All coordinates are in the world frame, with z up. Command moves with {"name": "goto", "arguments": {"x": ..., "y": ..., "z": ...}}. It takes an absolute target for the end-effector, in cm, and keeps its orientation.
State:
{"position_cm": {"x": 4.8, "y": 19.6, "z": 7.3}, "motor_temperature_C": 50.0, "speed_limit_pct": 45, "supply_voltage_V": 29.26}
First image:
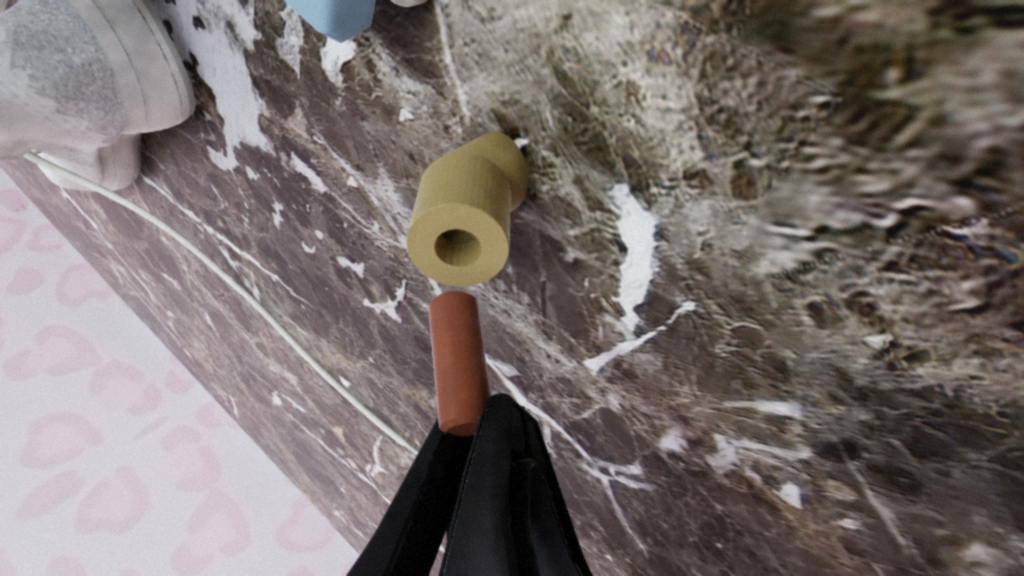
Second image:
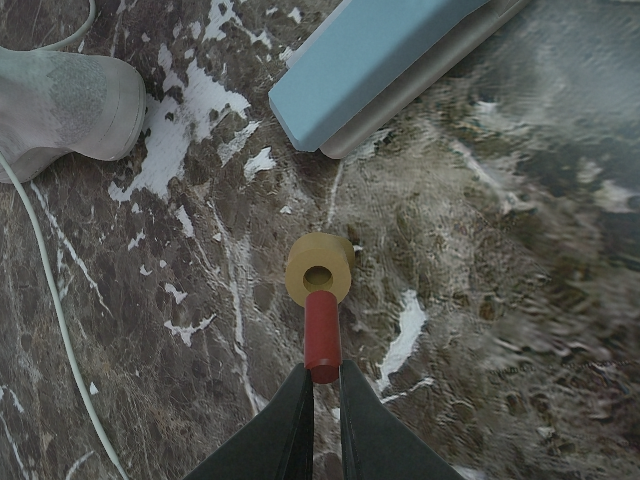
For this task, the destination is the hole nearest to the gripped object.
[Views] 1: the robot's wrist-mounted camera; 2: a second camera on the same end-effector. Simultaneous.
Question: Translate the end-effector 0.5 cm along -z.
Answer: {"name": "goto", "arguments": {"x": 4.8, "y": 19.6, "z": 6.8}}
